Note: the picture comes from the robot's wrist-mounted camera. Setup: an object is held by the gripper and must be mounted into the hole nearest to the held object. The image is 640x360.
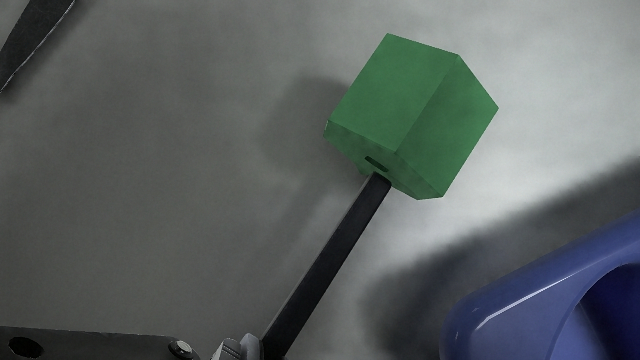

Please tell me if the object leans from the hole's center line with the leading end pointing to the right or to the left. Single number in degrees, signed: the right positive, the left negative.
0
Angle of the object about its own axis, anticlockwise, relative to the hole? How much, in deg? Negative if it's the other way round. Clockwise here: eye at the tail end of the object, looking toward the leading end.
-6
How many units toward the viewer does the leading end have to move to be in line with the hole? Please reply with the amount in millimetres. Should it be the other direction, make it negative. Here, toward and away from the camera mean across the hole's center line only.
1.7
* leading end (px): (383, 176)
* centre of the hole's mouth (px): (376, 164)
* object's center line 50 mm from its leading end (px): (311, 285)
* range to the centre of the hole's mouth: 15.2 cm
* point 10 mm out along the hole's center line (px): (362, 185)
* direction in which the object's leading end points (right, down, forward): [0.55, -0.83, 0.06]
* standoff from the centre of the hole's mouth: 2.2 mm
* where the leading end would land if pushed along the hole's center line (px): (386, 171)
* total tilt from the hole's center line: 2°
